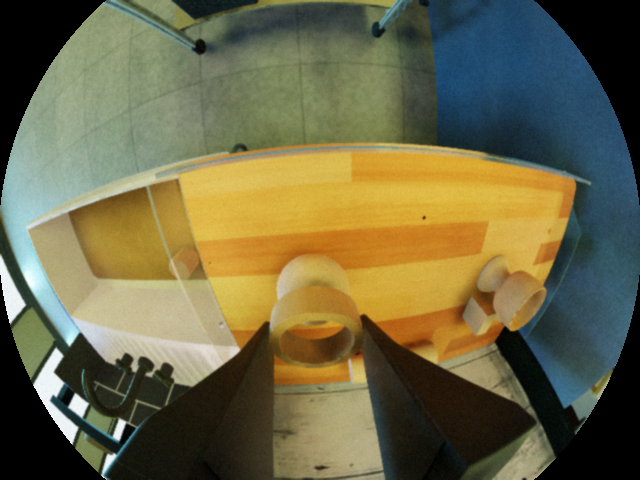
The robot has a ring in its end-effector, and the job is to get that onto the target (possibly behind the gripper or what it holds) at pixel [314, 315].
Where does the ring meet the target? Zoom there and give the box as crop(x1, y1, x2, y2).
crop(250, 220, 390, 360)
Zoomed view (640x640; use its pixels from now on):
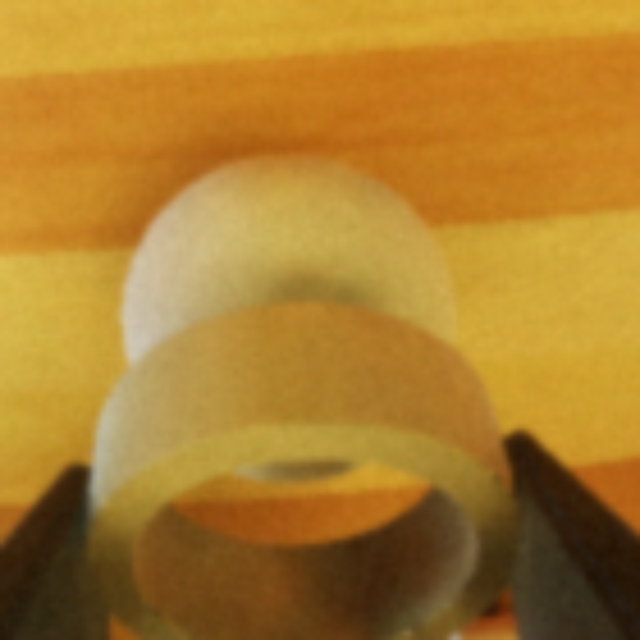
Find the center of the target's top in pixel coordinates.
(295, 436)
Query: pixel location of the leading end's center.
(297, 452)
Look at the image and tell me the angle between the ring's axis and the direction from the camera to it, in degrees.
48
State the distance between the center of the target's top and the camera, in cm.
11.1 cm
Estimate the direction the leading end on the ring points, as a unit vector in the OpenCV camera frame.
[-0.07, -0.46, 0.89]
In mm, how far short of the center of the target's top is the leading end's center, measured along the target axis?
4.4 mm
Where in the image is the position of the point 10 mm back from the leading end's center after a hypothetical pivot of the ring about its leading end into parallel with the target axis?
(301, 527)
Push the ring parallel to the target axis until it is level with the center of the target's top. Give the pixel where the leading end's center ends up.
(296, 423)
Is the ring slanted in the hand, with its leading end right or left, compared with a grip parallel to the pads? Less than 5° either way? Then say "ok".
ok
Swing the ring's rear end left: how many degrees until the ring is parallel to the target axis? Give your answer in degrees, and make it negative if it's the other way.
1
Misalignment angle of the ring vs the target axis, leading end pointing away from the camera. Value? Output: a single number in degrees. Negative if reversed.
-1
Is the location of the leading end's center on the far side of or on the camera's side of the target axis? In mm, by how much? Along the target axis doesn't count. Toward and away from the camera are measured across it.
2.1 mm to the camera's side
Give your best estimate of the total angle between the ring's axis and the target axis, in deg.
1
